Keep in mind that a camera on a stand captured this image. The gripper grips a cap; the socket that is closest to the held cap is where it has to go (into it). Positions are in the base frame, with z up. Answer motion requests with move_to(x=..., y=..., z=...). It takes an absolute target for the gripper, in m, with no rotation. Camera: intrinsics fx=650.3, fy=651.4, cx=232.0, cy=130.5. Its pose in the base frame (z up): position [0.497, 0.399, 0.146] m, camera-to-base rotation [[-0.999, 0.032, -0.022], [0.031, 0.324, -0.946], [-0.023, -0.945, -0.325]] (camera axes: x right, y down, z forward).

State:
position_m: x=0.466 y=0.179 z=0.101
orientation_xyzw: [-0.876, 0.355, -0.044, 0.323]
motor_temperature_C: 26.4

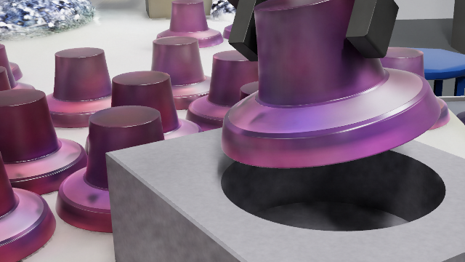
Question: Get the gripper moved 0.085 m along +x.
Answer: move_to(x=0.551, y=0.179, z=0.101)
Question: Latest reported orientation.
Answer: [-0.876, 0.355, -0.044, 0.323]
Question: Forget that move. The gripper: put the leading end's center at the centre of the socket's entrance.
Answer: move_to(x=0.465, y=0.185, z=0.081)
